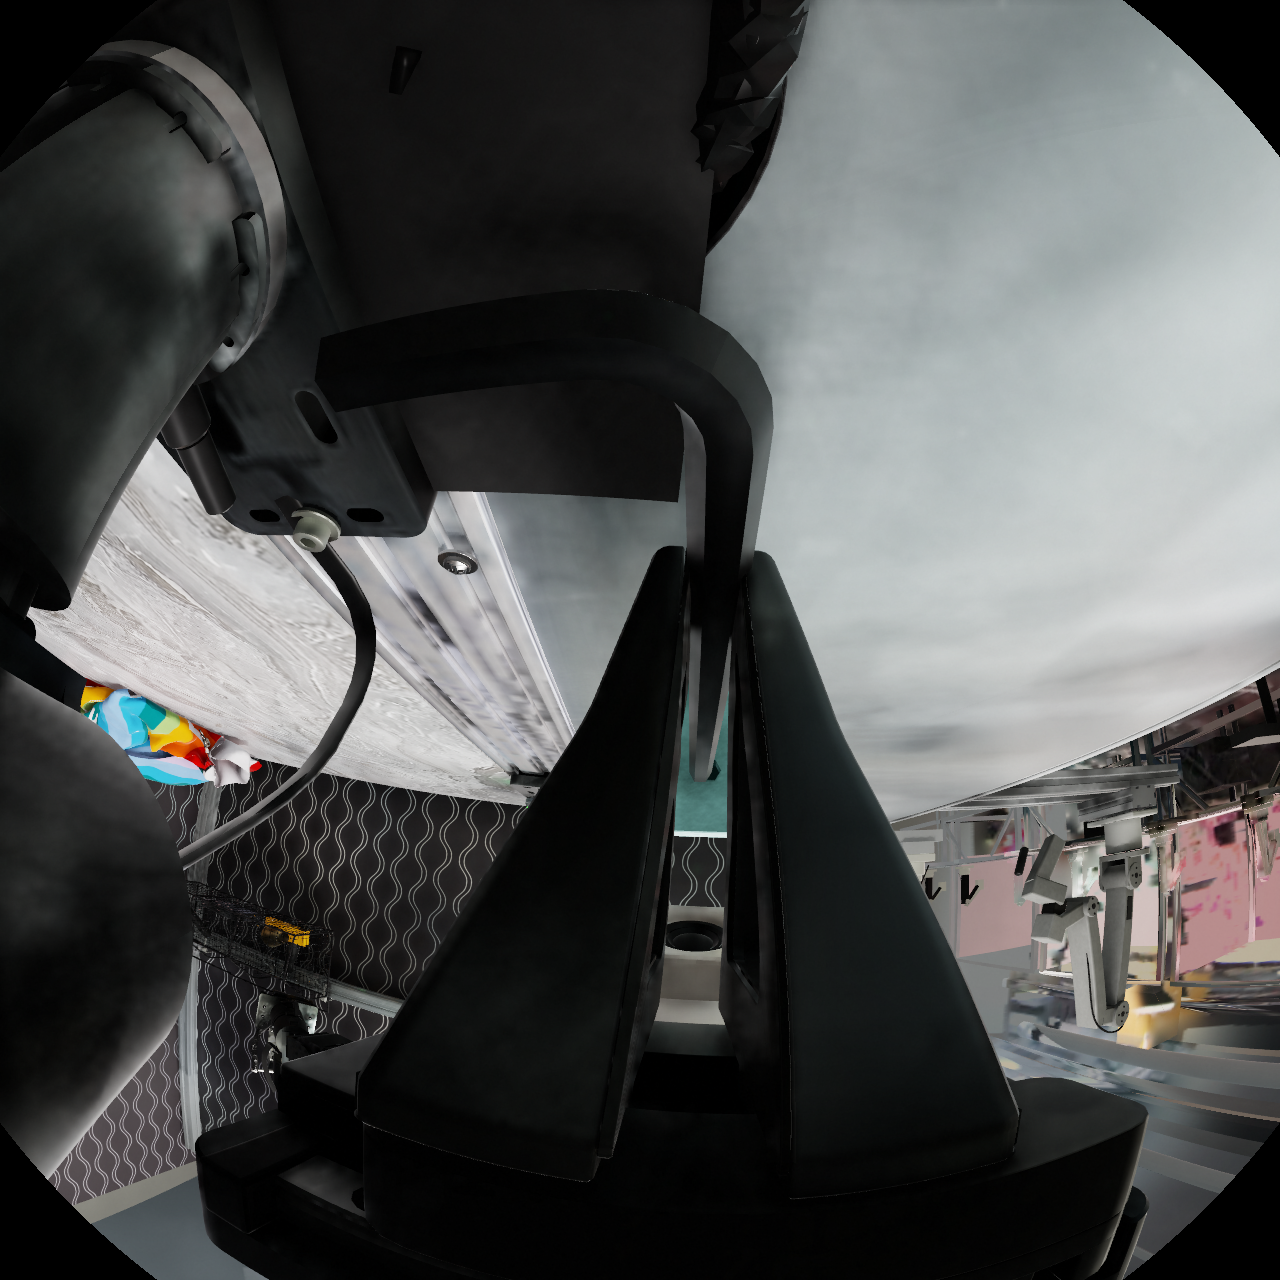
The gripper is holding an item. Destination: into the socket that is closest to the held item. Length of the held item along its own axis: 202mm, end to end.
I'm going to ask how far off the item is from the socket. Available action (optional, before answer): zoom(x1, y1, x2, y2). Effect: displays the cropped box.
zoom(630, 720, 730, 820)
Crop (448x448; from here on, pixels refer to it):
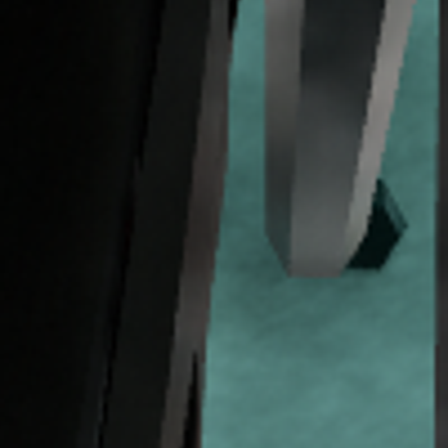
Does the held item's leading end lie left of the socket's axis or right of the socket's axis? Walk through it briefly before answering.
Leading end at [314, 235], socket at [354, 224]
Gap along the axis ≈ 1.4 mm
Pushed straight in, it lands at [315, 238]
Its miss has a component of 39.9 px left
Scale that way ≈ 10.87 px/mm
Offset = 39.9 / 10.87 = 3.7 mm
Final answer: left
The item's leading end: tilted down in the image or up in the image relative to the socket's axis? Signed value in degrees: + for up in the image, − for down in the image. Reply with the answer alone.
1
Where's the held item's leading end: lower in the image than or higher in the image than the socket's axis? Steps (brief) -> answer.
Leading end at [314, 235], socket at [354, 224]
Gap along the axis ≈ 1.4 mm
Pushed straight in, it lands at [315, 238]
Its miss has a component of 12.1 px down in the image
Scale that way ≈ 10.58 px/mm
Offset = 12.1 / 10.58 = 1.1 mm
Final answer: lower
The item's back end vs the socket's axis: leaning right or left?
right
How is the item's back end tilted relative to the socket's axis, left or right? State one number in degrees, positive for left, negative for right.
-3
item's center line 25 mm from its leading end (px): [320, 180]
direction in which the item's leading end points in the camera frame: [0.09, 0.41, 0.91]
